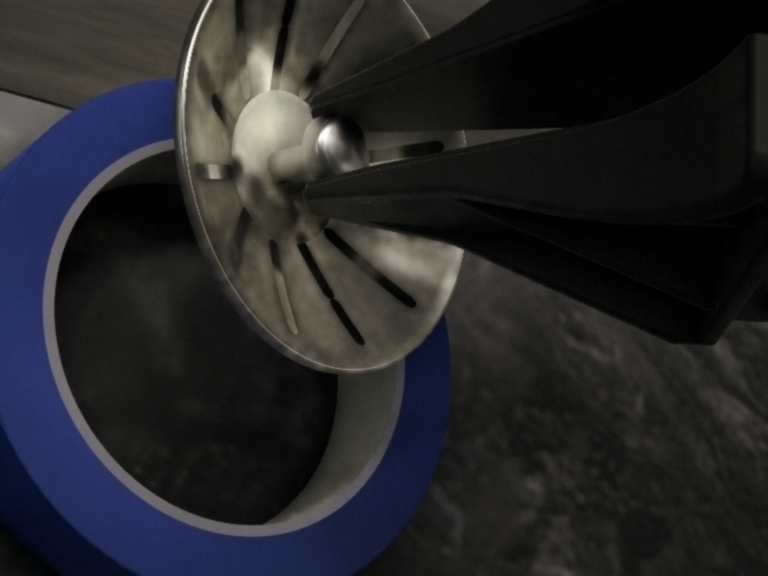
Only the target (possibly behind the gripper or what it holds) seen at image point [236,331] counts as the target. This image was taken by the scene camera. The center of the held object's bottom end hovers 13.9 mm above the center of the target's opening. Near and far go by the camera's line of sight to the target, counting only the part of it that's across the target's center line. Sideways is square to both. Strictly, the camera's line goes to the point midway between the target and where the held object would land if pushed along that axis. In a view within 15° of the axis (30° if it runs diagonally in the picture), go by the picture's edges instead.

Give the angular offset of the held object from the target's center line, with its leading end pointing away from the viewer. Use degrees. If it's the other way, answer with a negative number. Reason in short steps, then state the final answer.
If it were straight, the held object would be seen about 37° from end-on
It's seen about 48° from end-on
Its tail end leans 48 - 37 = 11° away from the viewer, so its leading end points toward the viewer
Answer: -11

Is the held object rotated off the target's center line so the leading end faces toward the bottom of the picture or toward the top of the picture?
Up

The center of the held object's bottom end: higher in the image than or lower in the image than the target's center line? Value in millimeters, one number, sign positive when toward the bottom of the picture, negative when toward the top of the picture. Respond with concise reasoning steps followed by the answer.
Leading end at [277, 169], target at [236, 331]
Gap along the axis ≈ 13.9 mm
Pushed straight in, it lands at [242, 190]
Its miss has a component of 120.8 px toward the top of the picture
Scale that way ≈ 5.01 px/mm
Offset = 120.8 / 5.01 = 24.1 mm
Answer: -24.1

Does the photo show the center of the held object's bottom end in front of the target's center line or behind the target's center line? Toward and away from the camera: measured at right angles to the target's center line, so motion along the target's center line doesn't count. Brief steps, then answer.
Leading end at [277, 169], target at [236, 331]
Gap along the axis ≈ 13.9 mm
Pushed straight in, it lands at [242, 190]
Its miss has a component of 72.1 px away from the viewer
Scale that way ≈ 4.12 px/mm
Offset = 72.1 / 4.12 = 17.5 mm
Answer: Behind

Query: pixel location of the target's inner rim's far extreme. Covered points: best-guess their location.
[369, 254]

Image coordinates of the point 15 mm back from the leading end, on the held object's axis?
[335, 157]

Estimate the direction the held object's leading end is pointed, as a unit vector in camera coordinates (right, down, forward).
[-0.77, 0.11, 0.62]

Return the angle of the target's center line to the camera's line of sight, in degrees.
33 degrees

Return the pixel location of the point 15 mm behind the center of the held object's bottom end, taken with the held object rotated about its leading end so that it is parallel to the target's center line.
[319, 144]
